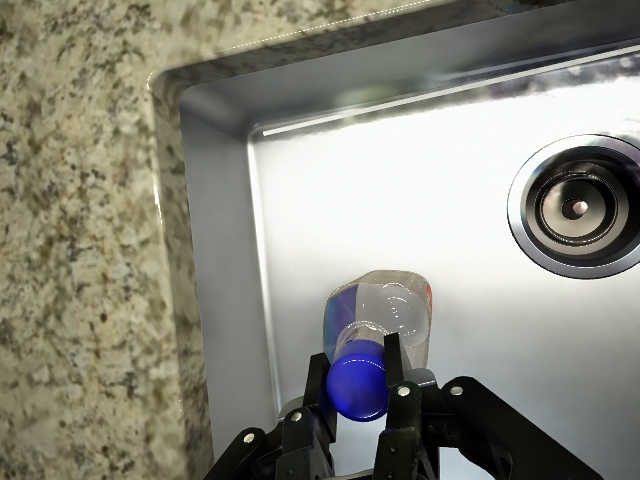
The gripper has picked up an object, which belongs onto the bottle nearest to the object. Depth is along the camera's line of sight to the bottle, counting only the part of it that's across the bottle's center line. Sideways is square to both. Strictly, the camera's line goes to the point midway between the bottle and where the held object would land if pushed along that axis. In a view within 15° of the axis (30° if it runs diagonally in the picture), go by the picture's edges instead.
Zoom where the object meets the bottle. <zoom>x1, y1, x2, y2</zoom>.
<zoom>280, 310, 410, 440</zoom>
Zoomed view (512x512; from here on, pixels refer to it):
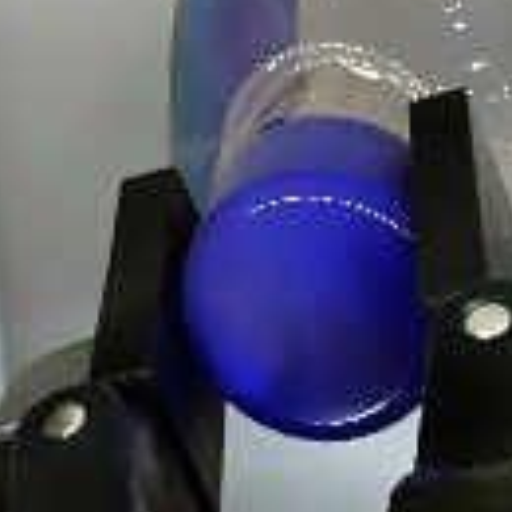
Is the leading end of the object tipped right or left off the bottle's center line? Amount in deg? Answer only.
6 deg left
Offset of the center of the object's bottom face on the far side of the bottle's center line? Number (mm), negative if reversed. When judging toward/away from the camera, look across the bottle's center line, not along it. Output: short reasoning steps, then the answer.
Leading end at (332, 241), bottle at (309, 200)
Gap along the axis ≈ 6.8 mm
Pushed straight on, it lands at (341, 225)
Its miss has a component of 3.5 px farther from the camera
Scale that way ≈ 7.72 px/mm
Offset = 3.5 / 7.72 = 0.5 mm
Final answer: +0.5
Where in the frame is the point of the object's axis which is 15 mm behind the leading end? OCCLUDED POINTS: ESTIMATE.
(321, 290)
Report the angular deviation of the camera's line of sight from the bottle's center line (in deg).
19
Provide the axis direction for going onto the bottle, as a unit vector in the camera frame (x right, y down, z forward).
[0.26, -0.01, 0.97]
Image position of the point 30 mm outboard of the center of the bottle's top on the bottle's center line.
(260, 275)
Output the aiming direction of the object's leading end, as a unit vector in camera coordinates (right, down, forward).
[0.18, -0.08, 0.98]
